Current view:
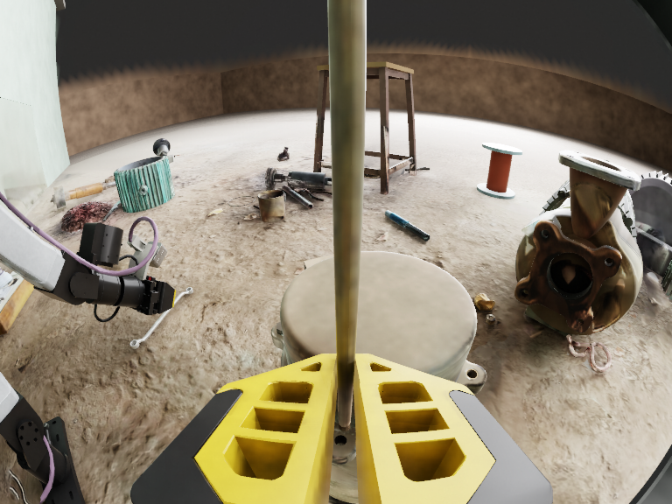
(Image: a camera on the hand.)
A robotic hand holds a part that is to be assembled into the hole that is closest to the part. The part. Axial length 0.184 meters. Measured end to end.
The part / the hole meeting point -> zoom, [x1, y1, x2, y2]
[280, 390, 380, 490]
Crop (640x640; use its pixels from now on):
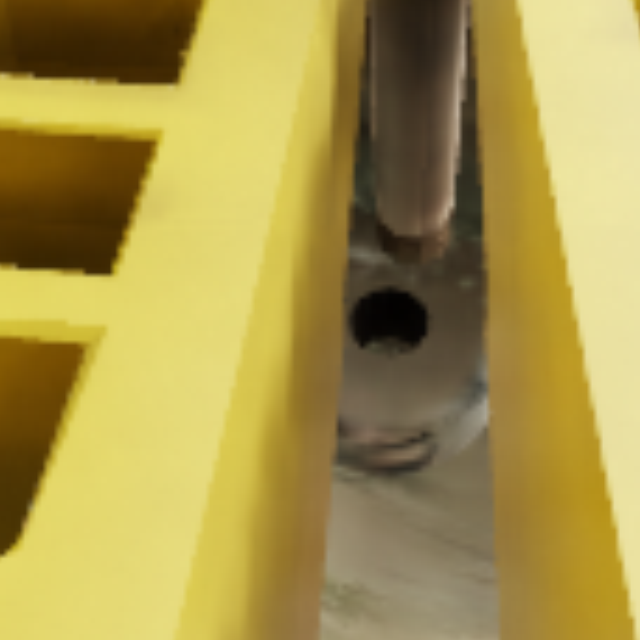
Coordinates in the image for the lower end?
(413, 235)
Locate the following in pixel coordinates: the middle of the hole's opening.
(388, 322)
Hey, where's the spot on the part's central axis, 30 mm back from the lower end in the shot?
(416, 83)
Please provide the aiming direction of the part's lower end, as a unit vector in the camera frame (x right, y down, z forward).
[0.02, 0.78, 0.62]
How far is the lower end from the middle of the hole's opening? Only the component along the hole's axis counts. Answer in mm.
8.2 mm
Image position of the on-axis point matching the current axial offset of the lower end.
(388, 278)
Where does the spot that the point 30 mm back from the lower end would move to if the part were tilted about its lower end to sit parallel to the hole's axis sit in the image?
(415, 21)
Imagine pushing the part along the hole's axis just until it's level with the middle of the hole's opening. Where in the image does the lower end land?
(412, 281)
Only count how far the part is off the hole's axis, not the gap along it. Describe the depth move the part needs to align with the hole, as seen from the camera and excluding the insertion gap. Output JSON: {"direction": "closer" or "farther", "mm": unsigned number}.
{"direction": "closer", "mm": 3.6}
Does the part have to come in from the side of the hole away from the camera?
Yes
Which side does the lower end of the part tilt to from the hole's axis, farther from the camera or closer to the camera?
farther
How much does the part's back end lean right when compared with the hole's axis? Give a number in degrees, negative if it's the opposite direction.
0
